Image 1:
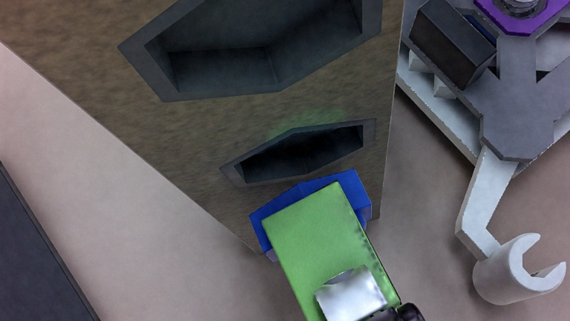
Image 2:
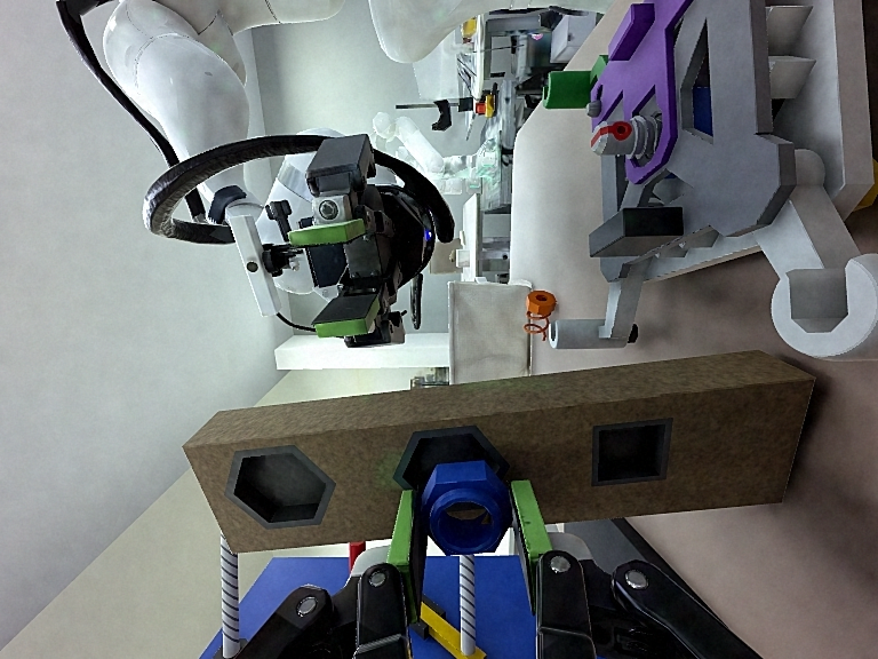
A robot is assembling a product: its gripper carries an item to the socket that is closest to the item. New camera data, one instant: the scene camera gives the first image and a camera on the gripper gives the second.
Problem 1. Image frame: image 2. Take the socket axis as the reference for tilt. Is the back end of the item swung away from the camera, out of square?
No
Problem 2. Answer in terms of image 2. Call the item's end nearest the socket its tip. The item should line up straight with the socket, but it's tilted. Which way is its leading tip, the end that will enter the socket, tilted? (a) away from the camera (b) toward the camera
a
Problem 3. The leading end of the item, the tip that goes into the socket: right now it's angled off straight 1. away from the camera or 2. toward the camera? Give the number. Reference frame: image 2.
1
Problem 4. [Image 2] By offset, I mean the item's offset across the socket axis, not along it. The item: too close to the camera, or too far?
Too far
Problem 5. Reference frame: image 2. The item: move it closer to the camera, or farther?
Closer
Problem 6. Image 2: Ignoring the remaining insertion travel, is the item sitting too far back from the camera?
Yes.
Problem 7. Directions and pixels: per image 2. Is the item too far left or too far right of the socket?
right
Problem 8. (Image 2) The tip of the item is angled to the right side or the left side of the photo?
It is angled to the right side.
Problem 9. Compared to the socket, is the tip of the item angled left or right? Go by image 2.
Right.
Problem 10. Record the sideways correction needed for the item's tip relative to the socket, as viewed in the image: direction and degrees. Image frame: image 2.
Left, 2°
